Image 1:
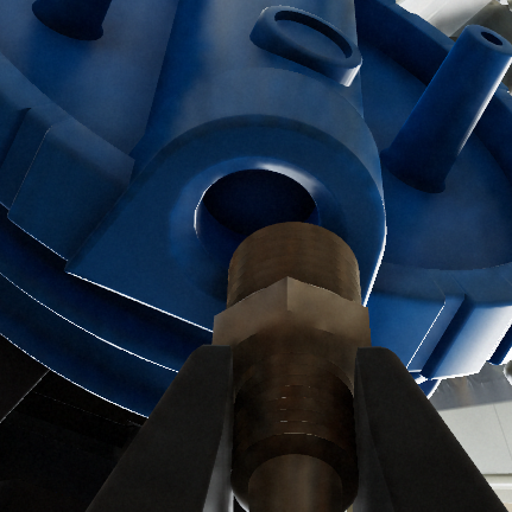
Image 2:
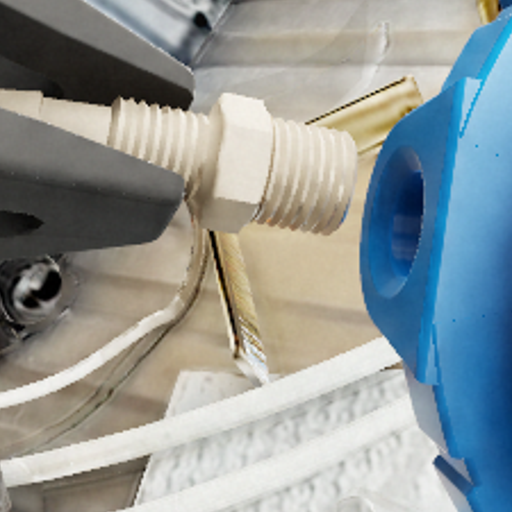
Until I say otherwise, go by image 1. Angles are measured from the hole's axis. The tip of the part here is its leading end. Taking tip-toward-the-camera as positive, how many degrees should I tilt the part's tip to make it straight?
-3.9 degrees

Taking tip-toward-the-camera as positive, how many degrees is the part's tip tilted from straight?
3.9 degrees

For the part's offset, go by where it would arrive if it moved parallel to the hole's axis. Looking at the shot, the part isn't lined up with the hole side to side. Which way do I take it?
Left

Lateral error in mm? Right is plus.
4 mm
